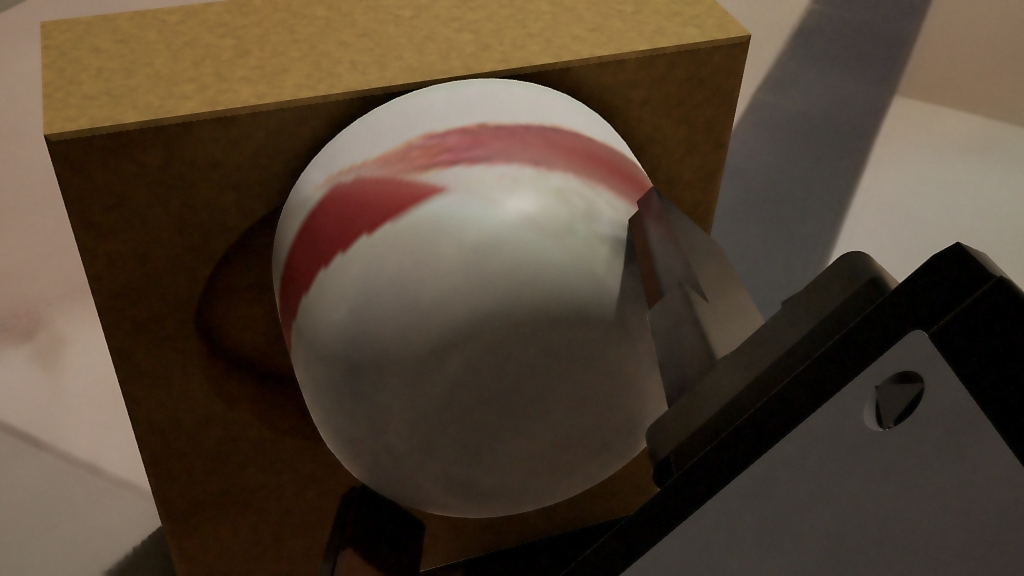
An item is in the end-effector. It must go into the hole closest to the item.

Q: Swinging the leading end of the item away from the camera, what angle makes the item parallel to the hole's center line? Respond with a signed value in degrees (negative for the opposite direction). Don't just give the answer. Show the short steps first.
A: If it were straight, the item would be seen about 42° from end-on
It's seen about 39° from end-on
Its back end leans 42 - 39 = 3° toward the camera, so its leading end points away from the camera
=> -3
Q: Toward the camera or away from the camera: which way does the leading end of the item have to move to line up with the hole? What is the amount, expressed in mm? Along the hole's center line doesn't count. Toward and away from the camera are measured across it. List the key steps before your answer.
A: Leading end at [463, 247], hole at [377, 318]
Gap along the axis ≈ 8.5 mm
Pushed straight in, it lands at [451, 222]
Its miss has a component of 59.3 px toward the camera
Scale that way ≈ 3.44 px/mm
Offset = 59.3 / 3.44 = 17.2 mm
=> Away, 17.2 mm
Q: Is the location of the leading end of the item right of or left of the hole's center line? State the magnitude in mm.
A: Right, 22.7 mm
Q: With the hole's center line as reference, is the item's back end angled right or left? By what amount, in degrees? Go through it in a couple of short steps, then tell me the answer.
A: Leading end at [463, 247]
50 mm back along its center line: [536, 420]
If it were straight, that would be at [550, 423]
The difference has a component of 12.6 px left
At about 5.87 px/mm, that's 12.6 / 5.87 = 2.1 mm
Its back end leans asin(2.1 / 50) = 2° that way, so its leading end points right
=> Left, 2°
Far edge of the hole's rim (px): [427, 421]
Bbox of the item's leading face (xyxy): [271, 76, 639, 385]
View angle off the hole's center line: 44°
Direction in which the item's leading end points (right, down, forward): [-0.28, -0.61, 0.74]
